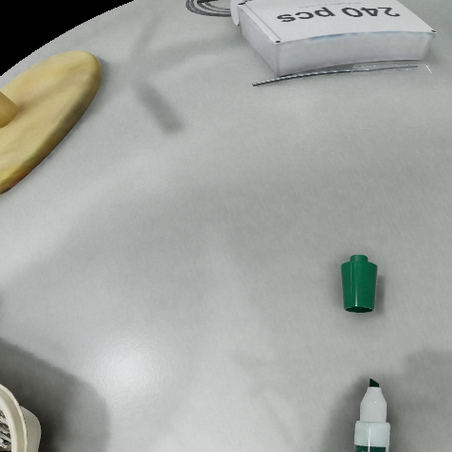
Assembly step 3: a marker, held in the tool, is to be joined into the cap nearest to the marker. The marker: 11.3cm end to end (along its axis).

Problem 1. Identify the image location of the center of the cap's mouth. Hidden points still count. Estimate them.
x=359, y=309

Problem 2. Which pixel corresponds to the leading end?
x=372, y=378

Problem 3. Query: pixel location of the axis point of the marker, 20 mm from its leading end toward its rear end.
x=371, y=418

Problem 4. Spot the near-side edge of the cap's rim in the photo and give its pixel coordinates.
x=358, y=307

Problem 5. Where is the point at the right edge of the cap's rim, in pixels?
x=372, y=310

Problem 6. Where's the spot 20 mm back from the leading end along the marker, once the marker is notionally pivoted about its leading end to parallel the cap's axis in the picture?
x=371, y=417

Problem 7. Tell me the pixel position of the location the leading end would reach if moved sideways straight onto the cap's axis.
x=358, y=377

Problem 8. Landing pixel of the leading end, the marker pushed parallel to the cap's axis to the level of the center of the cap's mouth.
x=373, y=311

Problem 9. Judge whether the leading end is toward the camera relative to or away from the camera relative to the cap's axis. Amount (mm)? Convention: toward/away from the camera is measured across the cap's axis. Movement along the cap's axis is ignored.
Can't tell exactly from this view: probably between 2 mm toward and 9 mm away. I'd look again from closer, or from another side.

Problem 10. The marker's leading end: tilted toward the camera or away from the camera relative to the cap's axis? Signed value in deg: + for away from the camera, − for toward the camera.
7
